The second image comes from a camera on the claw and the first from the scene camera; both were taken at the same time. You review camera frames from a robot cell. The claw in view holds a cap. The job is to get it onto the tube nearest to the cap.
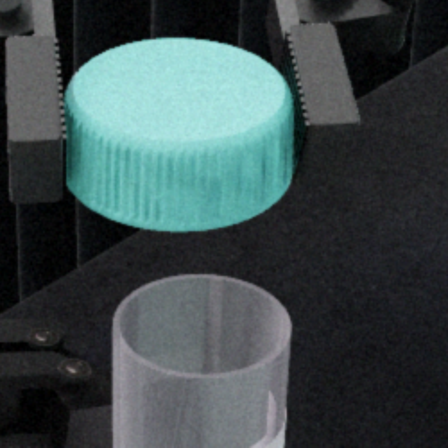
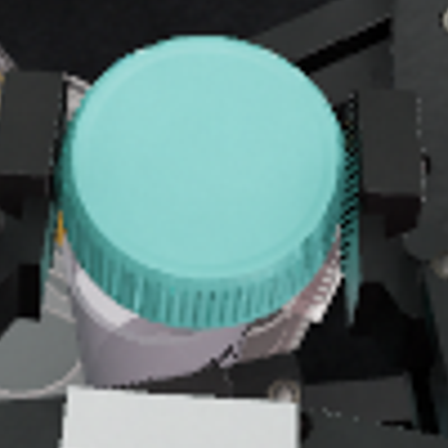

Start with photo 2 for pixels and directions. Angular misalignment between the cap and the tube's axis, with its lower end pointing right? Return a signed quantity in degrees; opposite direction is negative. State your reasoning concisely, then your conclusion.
Lower end at (200, 199)
10 mm back along its center line: (204, 167)
If it were straight, that would be at (203, 171)
The difference has a component of 0.3 px right
At about 8.54 px/mm, that's 0.3 / 8.54 = 0.0 mm
Its back end leans asin(0.0 / 10) = 0° that way
Answer: 0
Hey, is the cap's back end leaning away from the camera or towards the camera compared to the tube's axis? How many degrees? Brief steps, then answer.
Lower end at (200, 199)
10 mm back along its center line: (204, 167)
If it were straight, that would be at (203, 171)
The difference has a component of 3.6 px away from the camera
At about 7.87 px/mm, that's 3.6 / 7.87 = 0.5 mm
Its back end leans asin(0.5 / 10) = 3° that way, so its lower end points towards the camera
Answer: away, 3 degrees
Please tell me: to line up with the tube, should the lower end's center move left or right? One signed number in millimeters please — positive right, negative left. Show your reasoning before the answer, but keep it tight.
Lower end at (200, 199), tube at (164, 249)
Gap along the axis ≈ 27.1 mm
Pushed straight on, it lands at (192, 264)
Its miss has a component of 29.5 px right
Scale that way ≈ 7.26 px/mm
Offset = 29.5 / 7.26 = 4.1 mm
Answer: -4.1
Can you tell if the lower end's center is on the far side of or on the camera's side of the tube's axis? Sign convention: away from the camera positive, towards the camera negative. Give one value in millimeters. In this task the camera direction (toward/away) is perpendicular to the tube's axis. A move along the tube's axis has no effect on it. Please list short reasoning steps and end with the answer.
Photo 2: lower end at (200, 199), tube at (164, 249)
Photo 1: lower end at (177, 167), tube at (202, 322)
Let g be the gap along the axis, d the offset away from photo 2's camera, and s the offset to the right in photo 2
s ≈ 4.1 mm
In photo 2 it looks 6.4 mm out along the axis: 0.31 g + 0.95 d - 0.03 s = 6.4
In photo 1 it looks 22.8 mm out along the axis: 0.81 g - 0.57 d - 0.09 s = 22.8
Solving: g = 27.2 mm, d = -2.0 mm
Answer: -2.0
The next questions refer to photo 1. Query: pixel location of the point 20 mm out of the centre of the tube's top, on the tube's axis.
(205, 213)
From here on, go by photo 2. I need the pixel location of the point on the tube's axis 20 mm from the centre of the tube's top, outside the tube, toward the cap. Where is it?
(167, 201)
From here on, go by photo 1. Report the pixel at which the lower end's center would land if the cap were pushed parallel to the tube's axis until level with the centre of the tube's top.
(175, 317)
